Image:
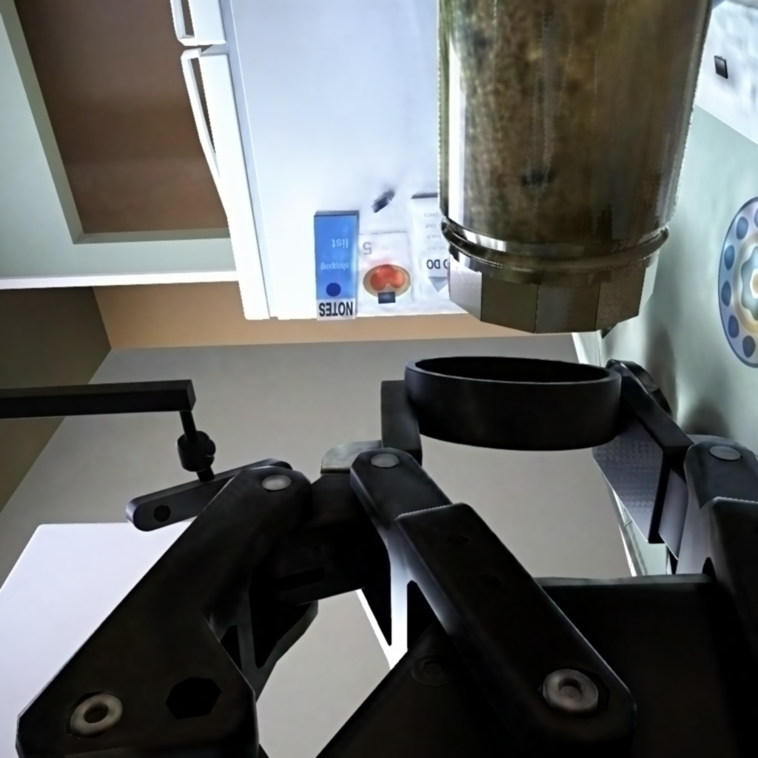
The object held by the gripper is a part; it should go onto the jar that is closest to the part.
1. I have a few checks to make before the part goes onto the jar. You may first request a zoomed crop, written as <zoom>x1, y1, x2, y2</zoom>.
<zoom>298, 160, 758, 620</zoom>
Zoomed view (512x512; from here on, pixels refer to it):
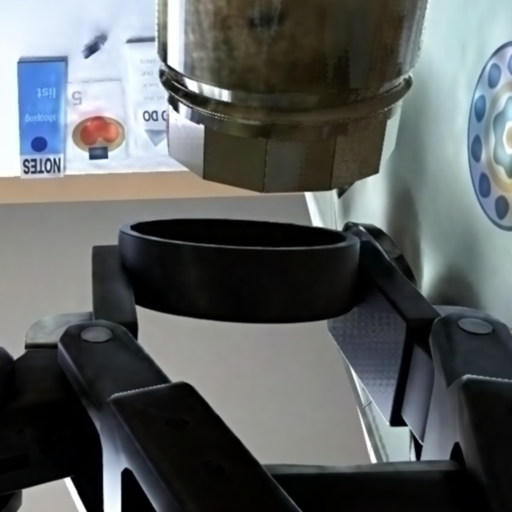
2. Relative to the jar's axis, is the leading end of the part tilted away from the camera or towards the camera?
Away
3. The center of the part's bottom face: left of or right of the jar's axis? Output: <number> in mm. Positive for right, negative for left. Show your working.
Leading end at (236, 231), jar at (275, 138)
Gap along the axis ≈ 20.7 mm
Pushed straight on, it lands at (241, 138)
Its miss has a component of 34.6 px left
Scale that way ≈ 5.45 px/mm
Offset = 34.6 / 5.45 = 6.3 mm
Answer: -6.3
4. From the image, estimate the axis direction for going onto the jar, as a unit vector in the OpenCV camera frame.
[-0.06, -0.83, -0.55]
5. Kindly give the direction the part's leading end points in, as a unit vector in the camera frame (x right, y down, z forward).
[0.03, -0.99, -0.15]
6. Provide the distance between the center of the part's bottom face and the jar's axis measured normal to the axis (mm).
6.4 mm
